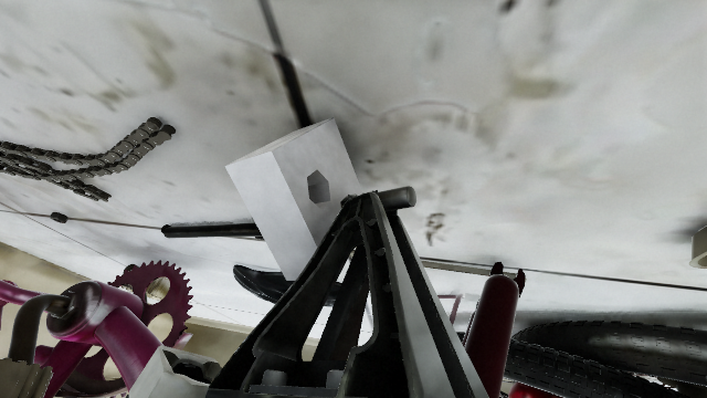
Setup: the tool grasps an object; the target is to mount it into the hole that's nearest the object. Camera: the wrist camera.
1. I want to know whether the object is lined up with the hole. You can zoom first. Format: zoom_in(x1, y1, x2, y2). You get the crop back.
zoom_in(260, 100, 420, 260)
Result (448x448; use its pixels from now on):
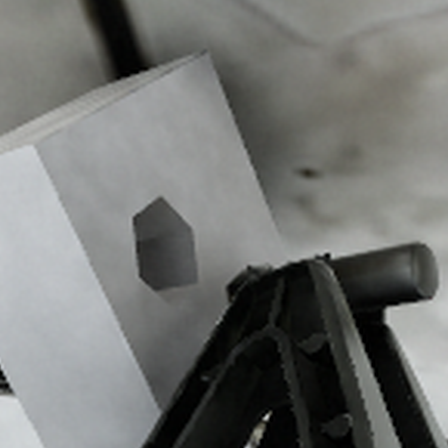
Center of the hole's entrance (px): (167, 251)
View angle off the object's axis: 54°
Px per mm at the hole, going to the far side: 3.9
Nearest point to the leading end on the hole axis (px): (204, 243)
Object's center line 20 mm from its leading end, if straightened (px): (359, 286)
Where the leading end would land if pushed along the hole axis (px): (207, 310)

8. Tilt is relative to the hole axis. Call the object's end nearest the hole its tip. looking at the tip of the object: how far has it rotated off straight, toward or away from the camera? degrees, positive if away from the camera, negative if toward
+4°

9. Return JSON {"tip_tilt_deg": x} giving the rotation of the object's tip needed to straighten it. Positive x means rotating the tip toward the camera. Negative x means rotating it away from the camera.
{"tip_tilt_deg": 4}

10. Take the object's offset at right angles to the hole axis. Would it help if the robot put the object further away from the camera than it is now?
No

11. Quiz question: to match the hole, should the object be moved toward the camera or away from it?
Toward it

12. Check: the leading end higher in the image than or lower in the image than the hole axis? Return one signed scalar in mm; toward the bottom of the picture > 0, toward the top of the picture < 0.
10
